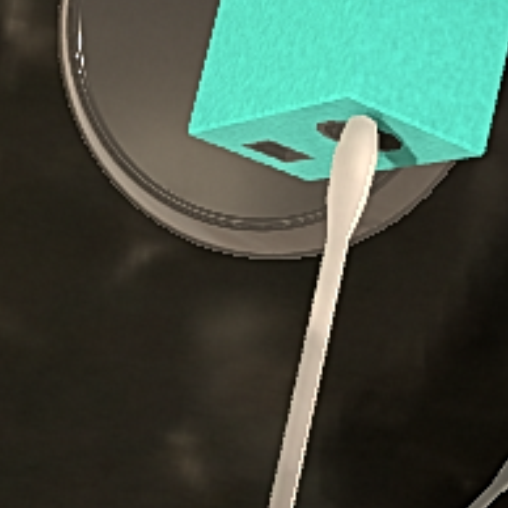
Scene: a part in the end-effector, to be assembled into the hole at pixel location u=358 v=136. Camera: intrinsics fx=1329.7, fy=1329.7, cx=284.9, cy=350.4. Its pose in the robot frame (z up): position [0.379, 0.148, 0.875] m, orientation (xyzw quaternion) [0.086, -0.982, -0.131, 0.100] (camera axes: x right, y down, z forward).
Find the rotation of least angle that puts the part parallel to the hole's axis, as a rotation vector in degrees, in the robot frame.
[-15, 1, 3]
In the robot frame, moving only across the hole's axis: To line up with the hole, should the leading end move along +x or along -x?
-x
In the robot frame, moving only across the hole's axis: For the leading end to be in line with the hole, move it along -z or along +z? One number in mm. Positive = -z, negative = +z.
+9
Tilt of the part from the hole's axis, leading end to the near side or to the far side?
far side
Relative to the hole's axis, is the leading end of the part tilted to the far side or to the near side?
far side
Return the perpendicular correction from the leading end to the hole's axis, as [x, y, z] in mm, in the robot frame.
[-2.1, 3.2, -8.6]
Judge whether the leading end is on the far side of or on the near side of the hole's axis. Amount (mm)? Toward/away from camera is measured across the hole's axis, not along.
near side, 9 mm
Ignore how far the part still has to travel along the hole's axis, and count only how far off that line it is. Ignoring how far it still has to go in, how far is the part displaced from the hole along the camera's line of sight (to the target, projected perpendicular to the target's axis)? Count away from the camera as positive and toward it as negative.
-9 mm
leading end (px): [364, 115]
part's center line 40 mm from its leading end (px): [294, 447]
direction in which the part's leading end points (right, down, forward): [0.20, -0.91, 0.37]
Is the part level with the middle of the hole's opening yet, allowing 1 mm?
yes
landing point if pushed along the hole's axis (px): [364, 114]
